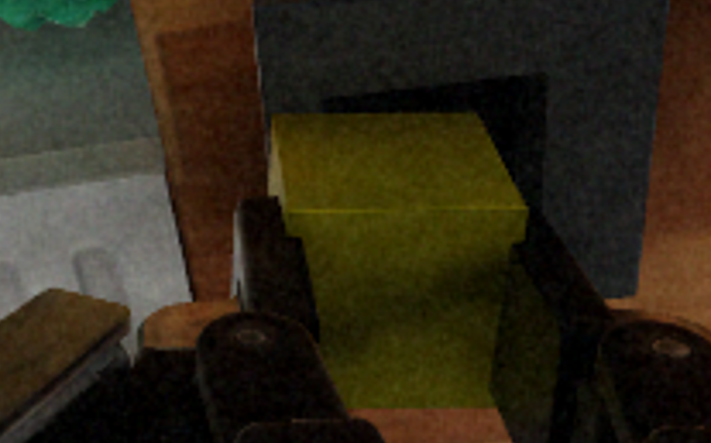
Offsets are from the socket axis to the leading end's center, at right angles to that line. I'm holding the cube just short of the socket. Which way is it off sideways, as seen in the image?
Left.
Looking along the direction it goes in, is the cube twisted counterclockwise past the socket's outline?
No.
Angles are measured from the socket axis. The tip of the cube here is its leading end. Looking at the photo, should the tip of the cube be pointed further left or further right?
It should be pointed further right.
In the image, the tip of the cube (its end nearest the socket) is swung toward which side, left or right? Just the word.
left
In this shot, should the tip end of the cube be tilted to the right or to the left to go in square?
It should be tilted to the right.
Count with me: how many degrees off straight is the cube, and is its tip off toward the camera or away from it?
9 degrees, away from the camera.
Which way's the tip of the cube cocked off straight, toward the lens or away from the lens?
Away
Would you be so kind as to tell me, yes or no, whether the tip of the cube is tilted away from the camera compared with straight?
Yes
